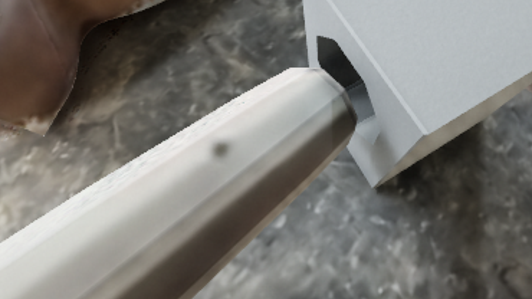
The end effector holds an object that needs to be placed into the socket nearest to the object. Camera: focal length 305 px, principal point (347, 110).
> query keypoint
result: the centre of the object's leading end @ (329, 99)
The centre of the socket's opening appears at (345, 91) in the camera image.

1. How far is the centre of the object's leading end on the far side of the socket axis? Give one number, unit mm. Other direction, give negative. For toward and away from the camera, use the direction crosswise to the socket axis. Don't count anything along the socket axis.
-2.0
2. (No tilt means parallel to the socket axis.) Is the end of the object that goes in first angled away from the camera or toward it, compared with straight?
away
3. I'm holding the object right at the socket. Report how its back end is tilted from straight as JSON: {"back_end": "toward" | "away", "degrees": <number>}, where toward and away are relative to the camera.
{"back_end": "toward", "degrees": 16}
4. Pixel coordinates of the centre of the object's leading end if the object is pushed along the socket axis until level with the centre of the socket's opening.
(347, 90)
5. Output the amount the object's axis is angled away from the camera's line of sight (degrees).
62
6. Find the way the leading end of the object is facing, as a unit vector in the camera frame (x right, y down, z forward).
[0.67, -0.56, 0.49]
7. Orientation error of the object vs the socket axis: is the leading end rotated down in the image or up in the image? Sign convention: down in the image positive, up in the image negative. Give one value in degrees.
-9
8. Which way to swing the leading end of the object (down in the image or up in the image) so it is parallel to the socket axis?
down
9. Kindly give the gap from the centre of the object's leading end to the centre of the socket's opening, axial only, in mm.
5.2
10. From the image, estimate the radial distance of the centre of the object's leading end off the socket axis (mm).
2.0
